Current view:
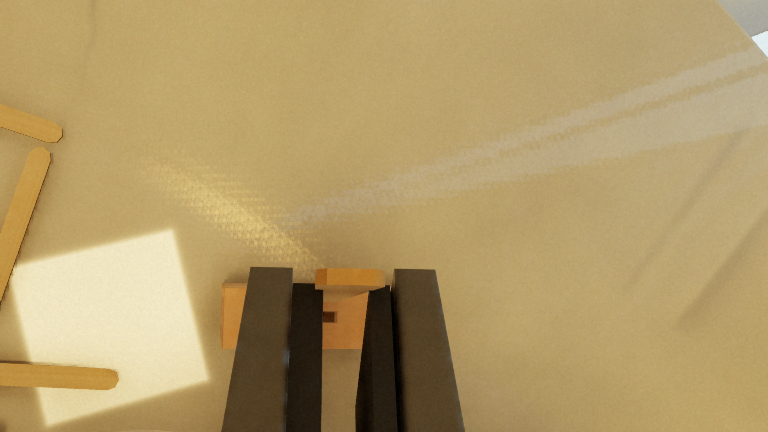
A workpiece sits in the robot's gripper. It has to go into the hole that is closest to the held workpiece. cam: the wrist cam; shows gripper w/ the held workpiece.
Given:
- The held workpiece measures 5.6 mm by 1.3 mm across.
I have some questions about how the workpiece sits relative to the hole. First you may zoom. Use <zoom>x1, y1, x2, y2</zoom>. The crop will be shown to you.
<zoom>280, 260, 380, 360</zoom>
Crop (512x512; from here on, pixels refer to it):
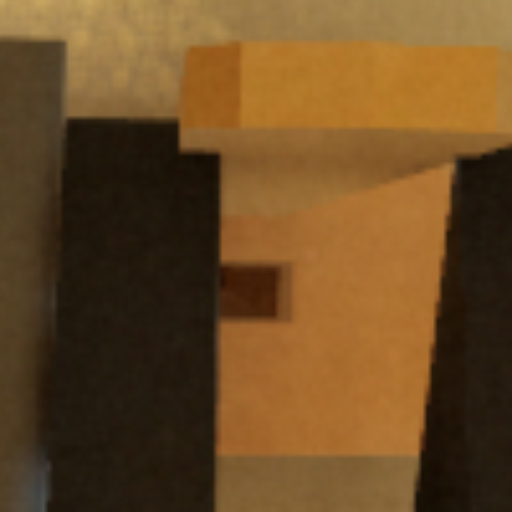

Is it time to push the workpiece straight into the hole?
No. Tilt the workpiece's tail end 7° to the right and 4° toward the bottom of the picture, pivoting on its leading end. Move the workpiece 0.44 cm toward the bottom of the picture. Then push it straight in.

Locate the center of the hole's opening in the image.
(209, 292)

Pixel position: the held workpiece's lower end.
(219, 202)

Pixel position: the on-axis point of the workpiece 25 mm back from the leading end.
(229, 195)

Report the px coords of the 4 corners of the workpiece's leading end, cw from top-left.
(172, 188), (267, 190), (266, 217), (171, 215)

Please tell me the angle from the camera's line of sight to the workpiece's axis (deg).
1

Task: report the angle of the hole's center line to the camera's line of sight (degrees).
9

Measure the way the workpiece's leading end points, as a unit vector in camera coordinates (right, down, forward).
[-0.09, 0.11, 0.99]

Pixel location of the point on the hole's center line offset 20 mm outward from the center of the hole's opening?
(271, 329)

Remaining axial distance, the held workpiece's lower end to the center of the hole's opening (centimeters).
Hard to tell from nearly end-on: roughly 0.00 to 1.80 cm. A look from the side would settle it.

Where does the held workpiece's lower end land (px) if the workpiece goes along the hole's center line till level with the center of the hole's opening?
(213, 200)

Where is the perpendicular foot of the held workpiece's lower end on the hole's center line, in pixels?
(215, 296)
